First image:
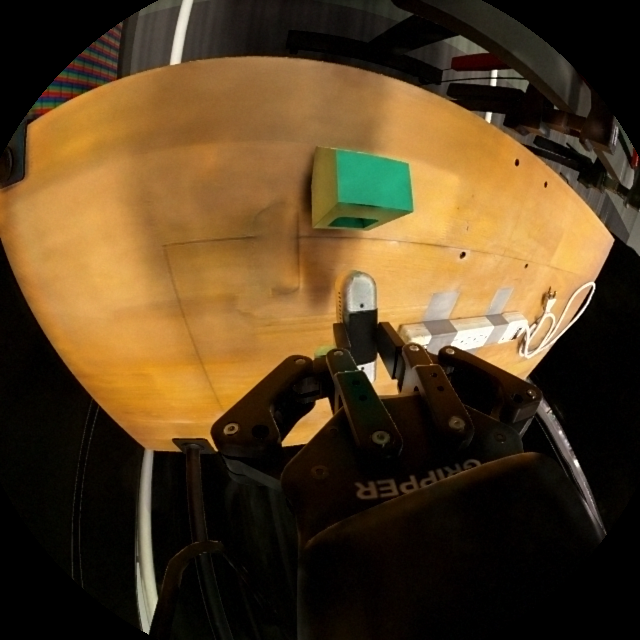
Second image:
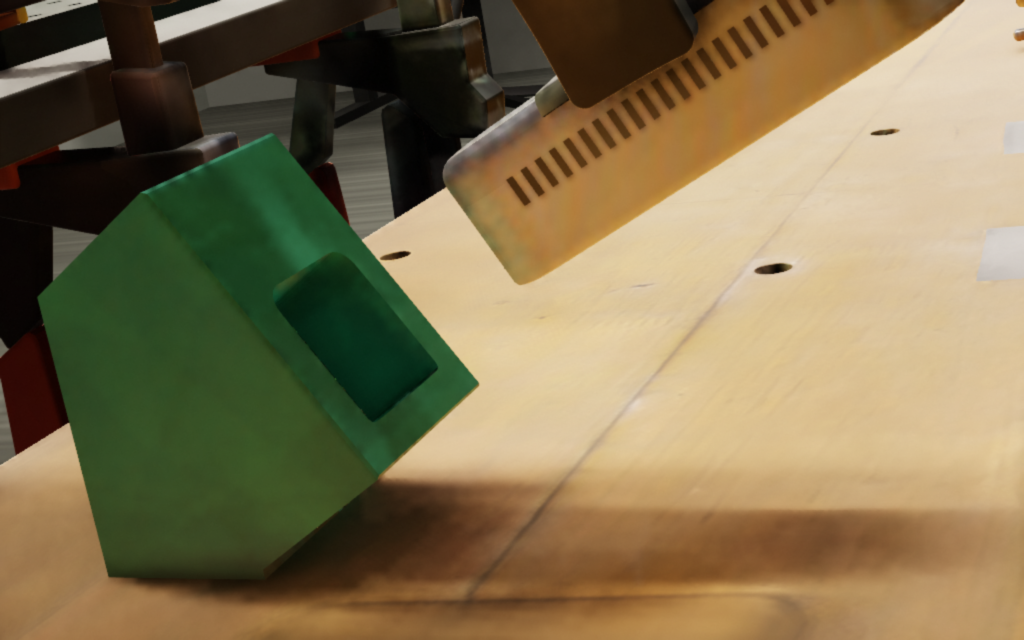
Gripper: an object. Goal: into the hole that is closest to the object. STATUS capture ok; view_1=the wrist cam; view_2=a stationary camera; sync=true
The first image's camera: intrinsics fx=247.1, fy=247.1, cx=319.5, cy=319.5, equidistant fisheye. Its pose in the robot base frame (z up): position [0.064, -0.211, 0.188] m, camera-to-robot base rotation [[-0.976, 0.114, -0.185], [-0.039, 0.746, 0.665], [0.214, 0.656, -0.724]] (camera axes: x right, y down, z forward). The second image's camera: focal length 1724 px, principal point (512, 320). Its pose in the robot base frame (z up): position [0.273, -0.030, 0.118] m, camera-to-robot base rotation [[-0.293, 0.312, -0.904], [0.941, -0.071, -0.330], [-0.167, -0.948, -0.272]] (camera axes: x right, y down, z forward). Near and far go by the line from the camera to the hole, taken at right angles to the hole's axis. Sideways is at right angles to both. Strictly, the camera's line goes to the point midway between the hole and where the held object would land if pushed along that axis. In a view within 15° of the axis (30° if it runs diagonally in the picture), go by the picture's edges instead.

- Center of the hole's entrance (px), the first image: (352, 223)
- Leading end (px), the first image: (354, 270)
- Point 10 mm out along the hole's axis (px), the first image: (352, 237)
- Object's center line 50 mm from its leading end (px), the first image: (356, 341)
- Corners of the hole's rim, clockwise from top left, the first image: (326, 226), (338, 216), (381, 220), (363, 228)
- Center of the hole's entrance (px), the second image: (356, 332)
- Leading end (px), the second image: (480, 225)
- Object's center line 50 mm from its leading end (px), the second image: (725, 62)
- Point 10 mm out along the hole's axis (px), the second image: (392, 300)
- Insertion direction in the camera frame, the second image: [-0.68, 0.55, 0.48]
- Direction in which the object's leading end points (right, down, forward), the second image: [-0.77, 0.49, 0.41]
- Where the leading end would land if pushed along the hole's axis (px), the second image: (357, 330)
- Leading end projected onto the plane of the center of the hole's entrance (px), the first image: (353, 223)

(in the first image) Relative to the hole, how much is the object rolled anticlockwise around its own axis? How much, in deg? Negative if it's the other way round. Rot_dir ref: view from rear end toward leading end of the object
+4.8

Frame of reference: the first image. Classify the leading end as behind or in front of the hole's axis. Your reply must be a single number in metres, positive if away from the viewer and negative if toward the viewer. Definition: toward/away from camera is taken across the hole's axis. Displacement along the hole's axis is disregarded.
+0.0002

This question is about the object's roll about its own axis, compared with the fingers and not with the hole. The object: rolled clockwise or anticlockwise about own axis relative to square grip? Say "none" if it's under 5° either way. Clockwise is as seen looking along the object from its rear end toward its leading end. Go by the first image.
Clockwise

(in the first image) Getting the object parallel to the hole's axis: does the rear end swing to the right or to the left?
Left

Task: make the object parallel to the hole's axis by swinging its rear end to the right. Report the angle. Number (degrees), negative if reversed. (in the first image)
-1.6

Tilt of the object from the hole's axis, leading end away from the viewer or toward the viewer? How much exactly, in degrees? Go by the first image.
Toward, 7.3°

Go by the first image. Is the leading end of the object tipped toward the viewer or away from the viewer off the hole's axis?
Toward
